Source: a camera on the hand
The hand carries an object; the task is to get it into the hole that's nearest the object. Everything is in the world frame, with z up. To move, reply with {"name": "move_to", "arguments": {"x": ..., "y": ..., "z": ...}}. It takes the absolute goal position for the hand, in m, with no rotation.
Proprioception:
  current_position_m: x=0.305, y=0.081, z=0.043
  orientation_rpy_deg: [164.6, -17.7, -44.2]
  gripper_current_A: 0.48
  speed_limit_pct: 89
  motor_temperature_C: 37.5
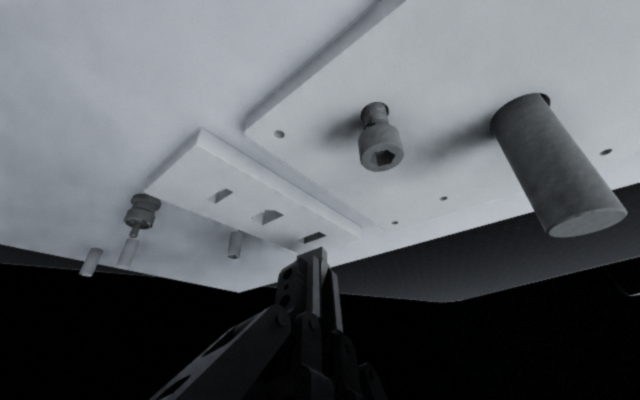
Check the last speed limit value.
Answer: 89%
